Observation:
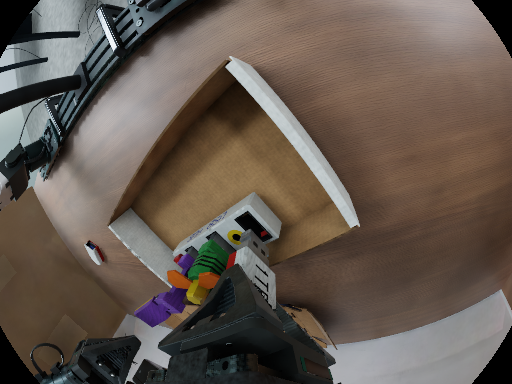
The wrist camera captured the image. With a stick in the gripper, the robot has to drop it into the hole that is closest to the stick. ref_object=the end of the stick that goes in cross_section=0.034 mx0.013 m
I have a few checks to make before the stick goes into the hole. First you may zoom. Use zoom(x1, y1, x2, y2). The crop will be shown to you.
zoom(180, 200, 300, 320)
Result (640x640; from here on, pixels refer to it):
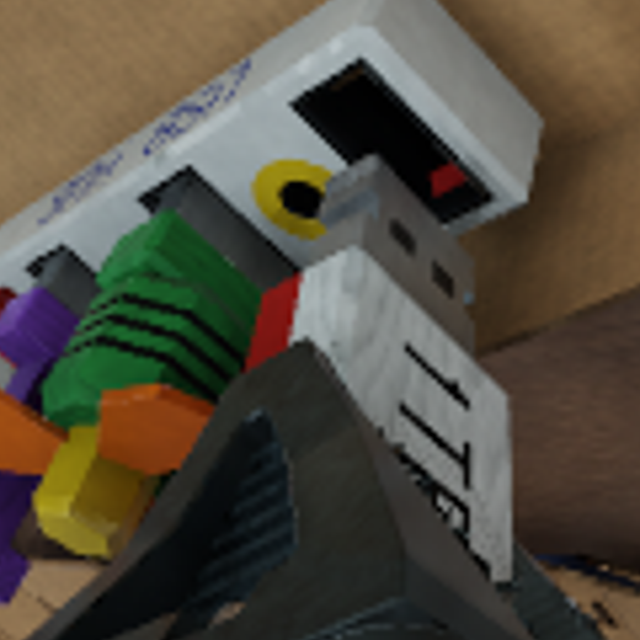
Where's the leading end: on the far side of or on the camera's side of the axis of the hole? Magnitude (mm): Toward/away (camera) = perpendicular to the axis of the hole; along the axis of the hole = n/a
Far side, 7 mm
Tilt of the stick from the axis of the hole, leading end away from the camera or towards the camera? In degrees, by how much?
Away, 8.3°
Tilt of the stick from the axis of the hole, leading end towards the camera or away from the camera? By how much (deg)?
Away, 8.3°
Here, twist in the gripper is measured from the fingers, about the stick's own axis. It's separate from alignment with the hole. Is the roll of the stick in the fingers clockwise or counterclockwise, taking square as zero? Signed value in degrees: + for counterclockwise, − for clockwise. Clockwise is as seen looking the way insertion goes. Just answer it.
0.5
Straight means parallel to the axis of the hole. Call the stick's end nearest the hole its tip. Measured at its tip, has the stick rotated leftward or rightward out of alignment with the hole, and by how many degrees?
Leftward, 7.9°
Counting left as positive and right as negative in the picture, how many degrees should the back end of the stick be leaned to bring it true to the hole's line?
7.9°
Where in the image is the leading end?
(401, 217)
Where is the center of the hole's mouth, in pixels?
(393, 151)
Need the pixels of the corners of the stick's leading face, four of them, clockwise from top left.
(326, 176), (375, 147), (473, 255), (425, 280)
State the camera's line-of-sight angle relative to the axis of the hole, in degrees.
41.7°
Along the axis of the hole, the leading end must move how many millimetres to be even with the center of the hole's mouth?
10 mm
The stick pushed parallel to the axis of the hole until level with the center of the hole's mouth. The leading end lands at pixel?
(411, 186)
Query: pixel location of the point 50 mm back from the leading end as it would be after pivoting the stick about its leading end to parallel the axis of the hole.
(335, 407)
